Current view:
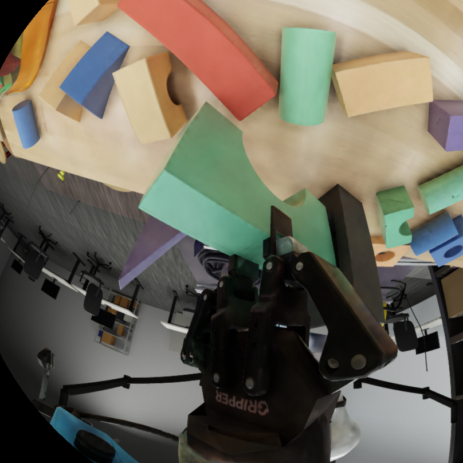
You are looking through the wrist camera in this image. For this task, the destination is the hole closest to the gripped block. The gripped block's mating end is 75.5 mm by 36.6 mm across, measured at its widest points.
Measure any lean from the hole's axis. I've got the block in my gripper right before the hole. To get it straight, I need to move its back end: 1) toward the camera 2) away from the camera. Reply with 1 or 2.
2
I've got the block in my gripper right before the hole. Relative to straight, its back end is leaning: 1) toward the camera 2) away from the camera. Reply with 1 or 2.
1
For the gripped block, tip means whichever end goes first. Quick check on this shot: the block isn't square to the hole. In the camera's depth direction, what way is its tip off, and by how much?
Away from the camera, 13°
